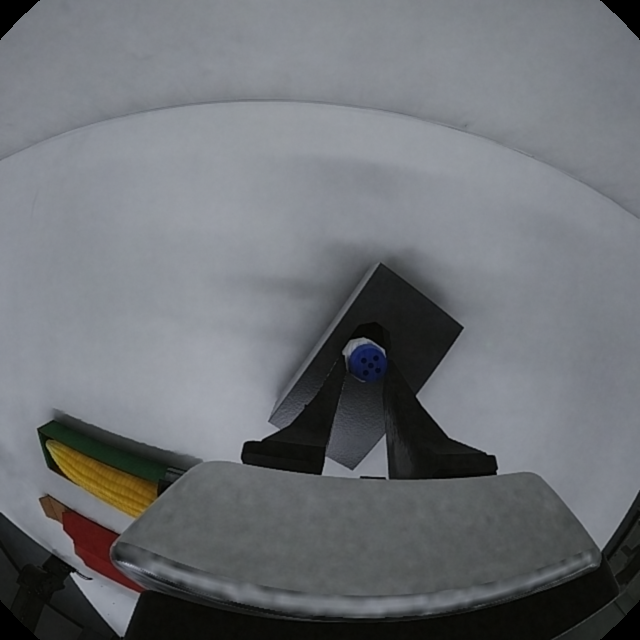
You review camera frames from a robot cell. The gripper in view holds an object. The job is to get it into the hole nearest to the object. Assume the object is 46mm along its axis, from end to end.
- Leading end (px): (359, 354)
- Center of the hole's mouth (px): (370, 343)
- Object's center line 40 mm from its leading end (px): (369, 363)
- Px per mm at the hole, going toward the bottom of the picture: 1.5
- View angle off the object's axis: 10.0 deg
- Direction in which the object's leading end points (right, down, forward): [0.01, 0.00, 1.00]
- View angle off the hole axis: 14.8 deg
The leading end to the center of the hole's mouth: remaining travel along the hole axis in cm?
Hard to tell from nearly end-on: probably 0.00 to 0.60 cm. A side view would help.
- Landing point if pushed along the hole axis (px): (359, 354)
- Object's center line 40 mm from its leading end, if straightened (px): (368, 372)
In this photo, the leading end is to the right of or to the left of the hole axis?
Left
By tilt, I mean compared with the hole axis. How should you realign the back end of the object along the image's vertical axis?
Tilt it down
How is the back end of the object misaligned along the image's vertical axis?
Tilted up
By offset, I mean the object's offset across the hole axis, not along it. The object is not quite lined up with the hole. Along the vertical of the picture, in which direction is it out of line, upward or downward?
Downward
